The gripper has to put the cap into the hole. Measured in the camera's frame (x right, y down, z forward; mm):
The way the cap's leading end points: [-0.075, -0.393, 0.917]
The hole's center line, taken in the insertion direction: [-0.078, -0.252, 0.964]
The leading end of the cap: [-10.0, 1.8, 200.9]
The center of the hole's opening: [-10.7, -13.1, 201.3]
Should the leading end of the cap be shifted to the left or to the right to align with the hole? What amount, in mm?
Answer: 0.3 mm left
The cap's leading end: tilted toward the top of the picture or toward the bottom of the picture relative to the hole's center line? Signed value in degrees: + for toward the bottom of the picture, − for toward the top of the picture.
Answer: -9
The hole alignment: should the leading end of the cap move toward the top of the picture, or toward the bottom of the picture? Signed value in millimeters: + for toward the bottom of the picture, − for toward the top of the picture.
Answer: -14.4
